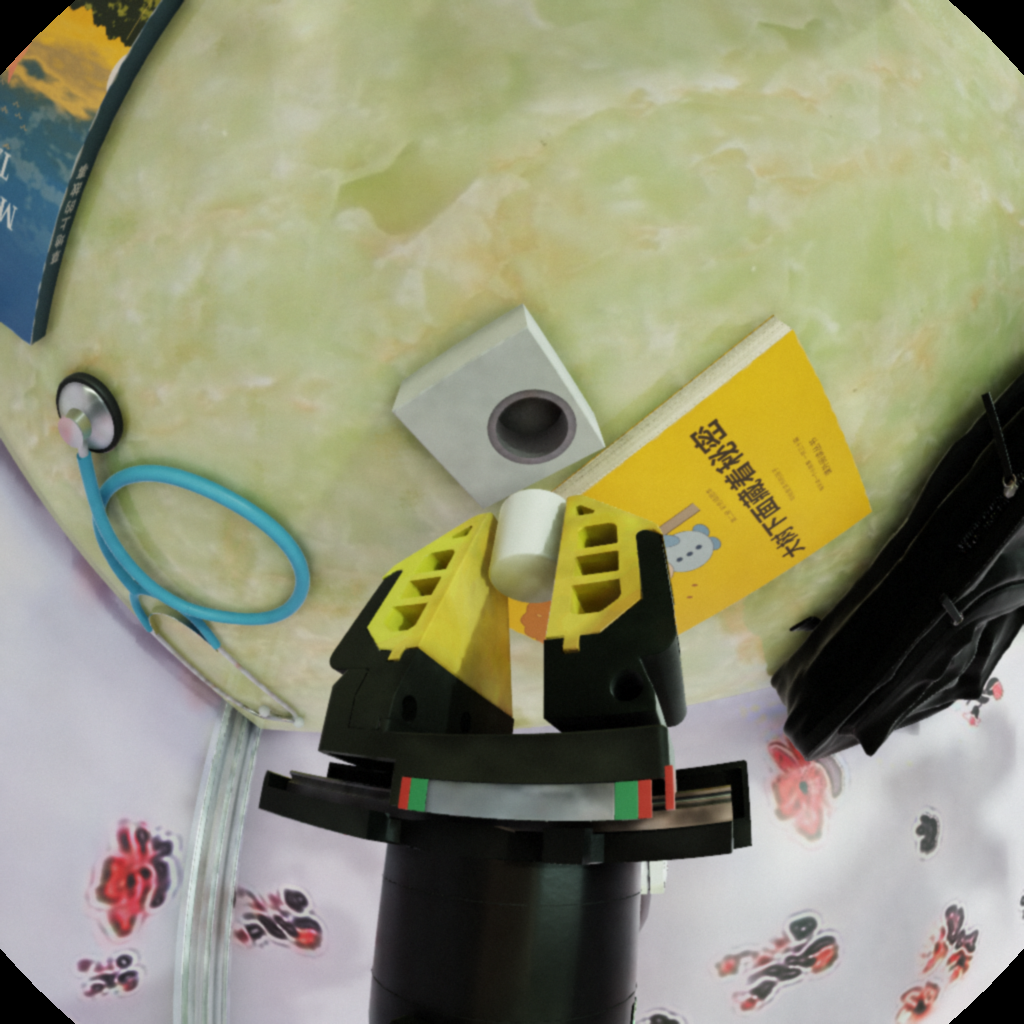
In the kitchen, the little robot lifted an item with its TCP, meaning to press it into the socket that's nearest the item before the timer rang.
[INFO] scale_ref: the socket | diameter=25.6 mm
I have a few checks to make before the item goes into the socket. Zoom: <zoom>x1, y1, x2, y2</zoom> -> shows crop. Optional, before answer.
<zoom>370, 330, 700, 660</zoom>
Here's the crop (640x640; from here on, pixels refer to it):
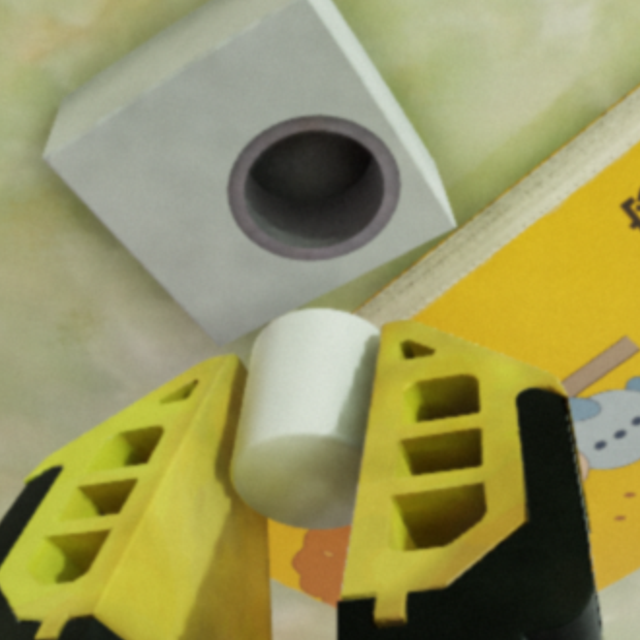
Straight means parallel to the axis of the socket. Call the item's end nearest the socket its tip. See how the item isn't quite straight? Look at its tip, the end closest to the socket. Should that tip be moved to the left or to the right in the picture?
Left
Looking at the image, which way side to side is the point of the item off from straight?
Right
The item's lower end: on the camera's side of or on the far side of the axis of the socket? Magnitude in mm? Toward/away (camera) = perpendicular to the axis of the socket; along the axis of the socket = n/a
far side, 14.5 mm
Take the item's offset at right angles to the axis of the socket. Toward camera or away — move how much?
14.5 mm toward the camera.
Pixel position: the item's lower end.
(323, 363)
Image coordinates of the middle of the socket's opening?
(314, 191)
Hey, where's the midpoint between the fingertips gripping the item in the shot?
(319, 360)
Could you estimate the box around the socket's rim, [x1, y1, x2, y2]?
[244, 130, 384, 248]
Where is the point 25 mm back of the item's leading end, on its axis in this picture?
(310, 481)
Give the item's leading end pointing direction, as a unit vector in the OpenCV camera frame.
[0.11, -0.69, 0.72]
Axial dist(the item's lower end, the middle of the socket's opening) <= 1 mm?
no
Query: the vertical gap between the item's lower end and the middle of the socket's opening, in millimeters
29.6 mm
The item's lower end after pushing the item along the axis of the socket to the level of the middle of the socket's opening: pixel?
(311, 256)
